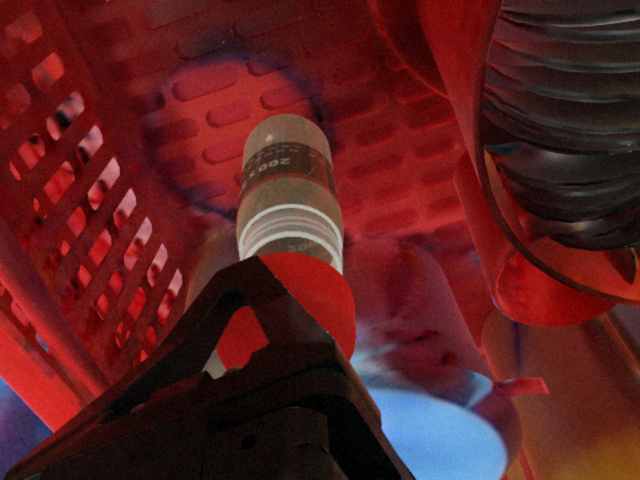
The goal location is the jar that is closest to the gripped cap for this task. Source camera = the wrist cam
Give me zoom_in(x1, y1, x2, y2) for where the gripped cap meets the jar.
zoom_in(200, 210, 400, 410)
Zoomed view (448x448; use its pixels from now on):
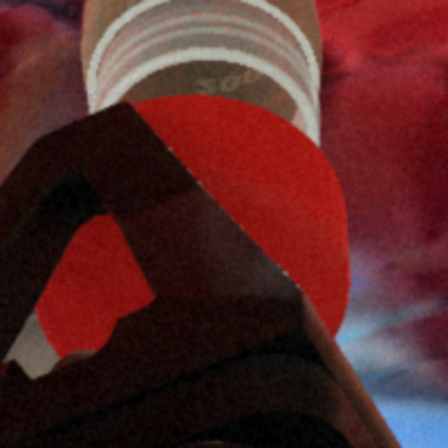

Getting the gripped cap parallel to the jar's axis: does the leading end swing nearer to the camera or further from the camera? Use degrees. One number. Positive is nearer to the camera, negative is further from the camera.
0
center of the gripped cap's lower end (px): [192, 220]
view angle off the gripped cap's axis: 39°
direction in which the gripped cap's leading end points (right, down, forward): [-0.04, -0.55, 0.84]
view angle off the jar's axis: 36°
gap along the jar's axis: 17 mm
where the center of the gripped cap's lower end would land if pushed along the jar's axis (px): [190, 146]
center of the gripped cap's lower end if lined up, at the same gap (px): [209, 221]
